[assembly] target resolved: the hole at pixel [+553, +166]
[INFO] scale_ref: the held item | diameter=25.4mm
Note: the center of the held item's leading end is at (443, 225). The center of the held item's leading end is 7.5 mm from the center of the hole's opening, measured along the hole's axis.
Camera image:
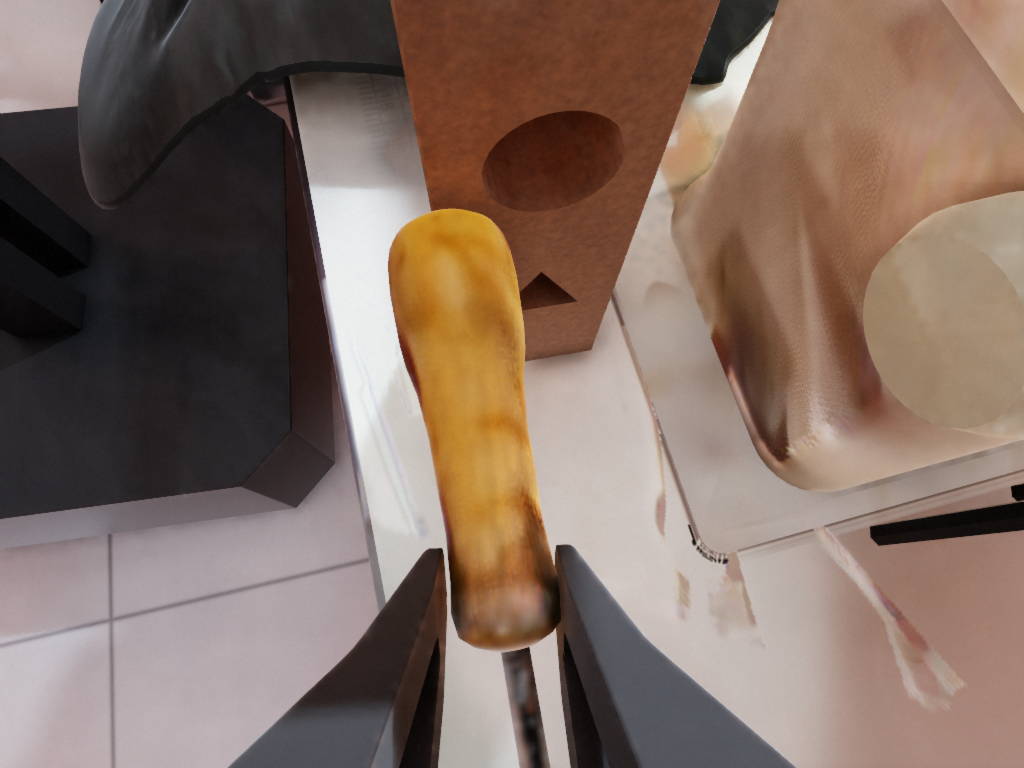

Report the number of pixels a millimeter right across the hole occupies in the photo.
4.8
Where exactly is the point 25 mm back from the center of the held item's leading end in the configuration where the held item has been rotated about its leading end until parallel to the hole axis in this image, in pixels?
(463, 334)
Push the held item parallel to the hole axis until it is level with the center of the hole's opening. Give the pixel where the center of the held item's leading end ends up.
(438, 194)
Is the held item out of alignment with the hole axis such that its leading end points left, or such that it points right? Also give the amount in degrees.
1° right
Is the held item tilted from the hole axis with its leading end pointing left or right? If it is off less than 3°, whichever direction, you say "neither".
neither
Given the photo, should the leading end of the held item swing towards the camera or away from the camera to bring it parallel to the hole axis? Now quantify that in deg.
3° away
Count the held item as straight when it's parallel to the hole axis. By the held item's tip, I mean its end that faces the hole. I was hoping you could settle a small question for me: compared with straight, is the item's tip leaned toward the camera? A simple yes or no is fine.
Yes
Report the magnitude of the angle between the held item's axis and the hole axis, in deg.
4
